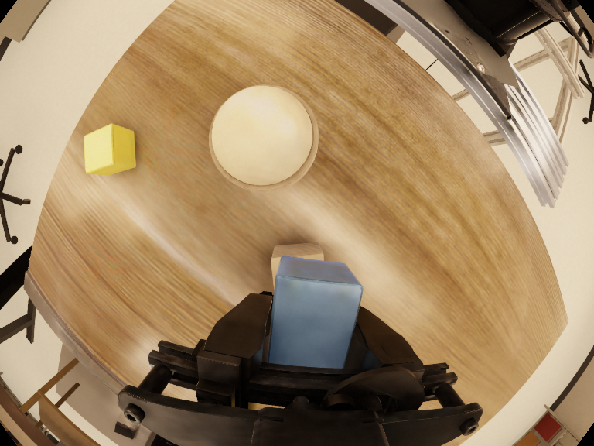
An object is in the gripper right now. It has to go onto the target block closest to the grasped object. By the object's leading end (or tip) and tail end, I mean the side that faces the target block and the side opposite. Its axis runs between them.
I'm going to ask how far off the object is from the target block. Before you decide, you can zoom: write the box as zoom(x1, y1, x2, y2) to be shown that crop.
zoom(180, 196, 430, 446)
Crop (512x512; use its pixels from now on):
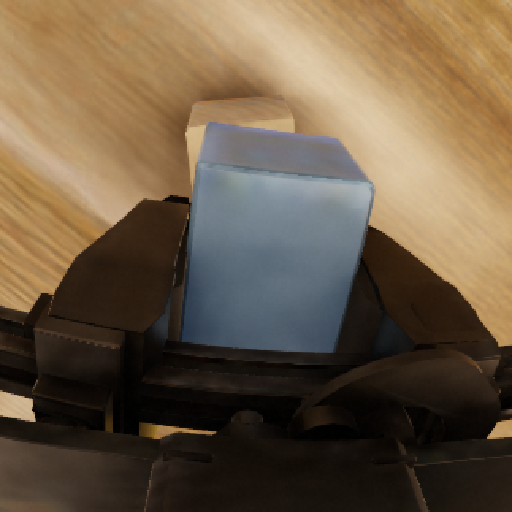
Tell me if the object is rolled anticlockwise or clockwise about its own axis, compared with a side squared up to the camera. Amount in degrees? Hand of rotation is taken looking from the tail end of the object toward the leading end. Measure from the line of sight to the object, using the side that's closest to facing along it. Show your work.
Across its leading end, its midline runs from (192, 245) to (320, 258)
Square to the camera, that would run from (192, 256) to (321, 246)
So it's rolled about 12° clockwise
Final answer: clockwise, 12°
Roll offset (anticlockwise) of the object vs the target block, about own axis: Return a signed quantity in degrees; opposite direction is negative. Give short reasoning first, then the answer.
Across its leading end, its midline runs from (192, 245) to (320, 258)
Matched to the target block, that would run from (192, 256) to (321, 247)
So it's rolled about 11° clockwise
Final answer: -11
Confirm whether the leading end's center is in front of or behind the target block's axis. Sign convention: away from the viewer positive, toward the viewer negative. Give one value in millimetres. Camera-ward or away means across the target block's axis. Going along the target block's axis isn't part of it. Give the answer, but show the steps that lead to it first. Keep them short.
Leading end at (257, 252), target block at (247, 223)
Gap along the axis ≈ 26.2 mm
Pushed straight on, it lands at (252, 206)
Its miss has a component of 16.1 px toward the viewer
Scale that way ≈ 3.14 px/mm
Offset = 16.1 / 3.14 = 5.1 mm
Final answer: -5.1
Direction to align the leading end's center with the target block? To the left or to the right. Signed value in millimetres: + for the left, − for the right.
1.9
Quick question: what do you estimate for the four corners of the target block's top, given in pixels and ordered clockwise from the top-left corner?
(184, 125), (295, 117), (301, 303), (204, 310)
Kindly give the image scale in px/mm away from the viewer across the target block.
3.1
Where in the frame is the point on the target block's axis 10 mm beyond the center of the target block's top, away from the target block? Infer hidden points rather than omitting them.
(248, 239)
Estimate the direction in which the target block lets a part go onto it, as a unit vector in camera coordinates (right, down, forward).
[-0.02, -0.13, 0.99]
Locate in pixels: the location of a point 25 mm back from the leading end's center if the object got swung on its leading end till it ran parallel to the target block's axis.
(263, 316)
